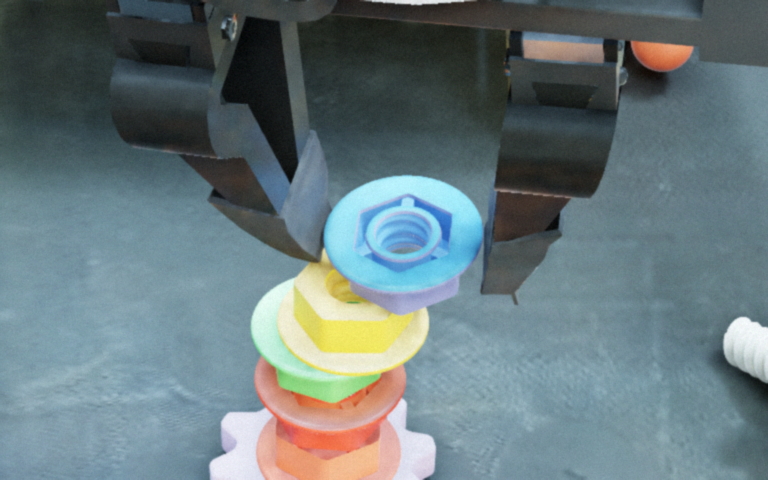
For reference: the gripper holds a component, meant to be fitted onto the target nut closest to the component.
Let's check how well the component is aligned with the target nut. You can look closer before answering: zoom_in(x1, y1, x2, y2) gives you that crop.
zoom_in(230, 80, 600, 450)
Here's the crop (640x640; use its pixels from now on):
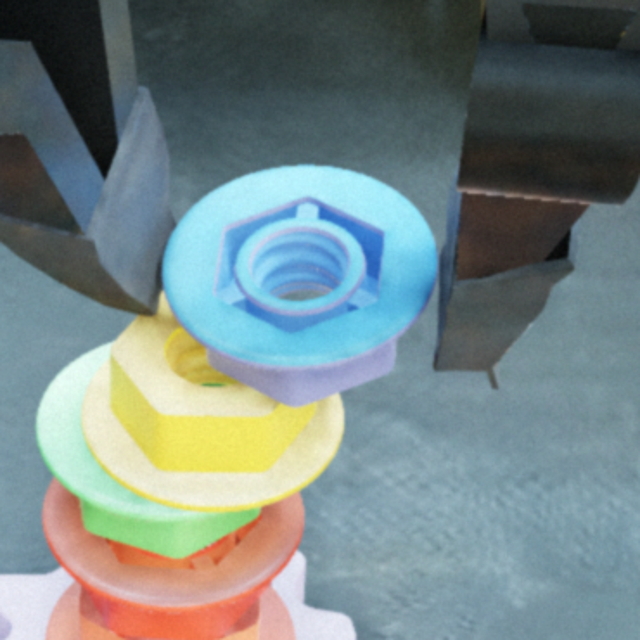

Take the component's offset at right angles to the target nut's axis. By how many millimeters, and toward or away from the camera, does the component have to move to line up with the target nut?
1.4 mm toward the camera.

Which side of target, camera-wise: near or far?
Far.

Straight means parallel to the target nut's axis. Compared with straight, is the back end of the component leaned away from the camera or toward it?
Toward the camera

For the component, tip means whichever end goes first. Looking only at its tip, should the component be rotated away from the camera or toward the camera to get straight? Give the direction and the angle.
Toward the camera, 5°

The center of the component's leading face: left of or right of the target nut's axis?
Right

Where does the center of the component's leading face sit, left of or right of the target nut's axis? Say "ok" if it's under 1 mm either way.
Right

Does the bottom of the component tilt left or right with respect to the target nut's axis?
Right

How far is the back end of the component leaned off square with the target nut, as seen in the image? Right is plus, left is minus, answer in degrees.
-5°

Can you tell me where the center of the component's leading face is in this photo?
(304, 328)

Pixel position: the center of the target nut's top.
(214, 350)

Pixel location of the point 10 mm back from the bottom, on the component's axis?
(300, 275)

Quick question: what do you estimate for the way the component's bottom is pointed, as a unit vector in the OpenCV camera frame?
[0.06, 0.68, 0.73]

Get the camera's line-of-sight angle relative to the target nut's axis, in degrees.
47

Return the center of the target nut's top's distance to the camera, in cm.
40.5 cm

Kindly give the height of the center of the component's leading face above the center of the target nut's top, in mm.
3.2

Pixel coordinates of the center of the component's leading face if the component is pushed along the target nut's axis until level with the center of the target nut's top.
(303, 346)
